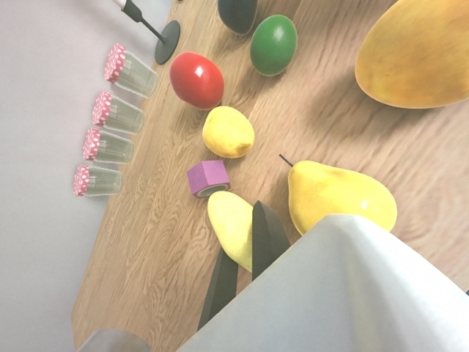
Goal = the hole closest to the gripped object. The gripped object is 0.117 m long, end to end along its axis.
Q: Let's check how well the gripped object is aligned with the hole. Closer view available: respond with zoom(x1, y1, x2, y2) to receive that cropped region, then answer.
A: zoom(150, 160, 270, 280)
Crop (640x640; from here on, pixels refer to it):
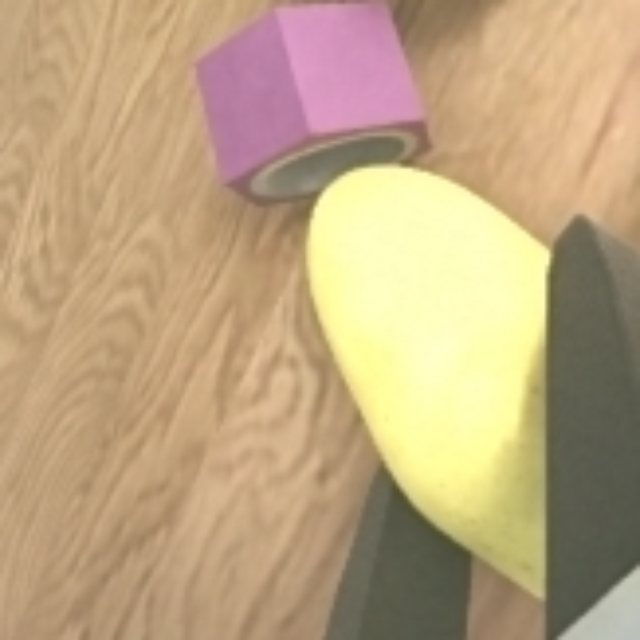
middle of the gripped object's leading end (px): [336, 185]
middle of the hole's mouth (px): [335, 165]
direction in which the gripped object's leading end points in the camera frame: [-0.65, -0.65, 0.39]
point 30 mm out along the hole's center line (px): [368, 278]
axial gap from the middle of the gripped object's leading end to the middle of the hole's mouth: 6 mm
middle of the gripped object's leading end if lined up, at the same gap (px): [342, 187]
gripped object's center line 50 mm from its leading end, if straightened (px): [394, 387]
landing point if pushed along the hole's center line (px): [330, 163]
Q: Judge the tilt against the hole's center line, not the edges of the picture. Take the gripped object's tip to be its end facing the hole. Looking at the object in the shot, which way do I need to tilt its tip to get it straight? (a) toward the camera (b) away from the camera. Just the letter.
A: a
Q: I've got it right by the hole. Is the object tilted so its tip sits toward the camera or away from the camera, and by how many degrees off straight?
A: Tip away from the camera, 10°
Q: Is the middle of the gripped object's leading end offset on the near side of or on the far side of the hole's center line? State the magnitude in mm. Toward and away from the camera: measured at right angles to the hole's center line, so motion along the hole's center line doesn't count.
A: Unclear from this view: probably between 15 mm to the near side and 0 mm. A closer look or another angle would help.
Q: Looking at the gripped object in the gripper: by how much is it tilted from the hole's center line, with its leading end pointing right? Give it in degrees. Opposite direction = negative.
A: -22
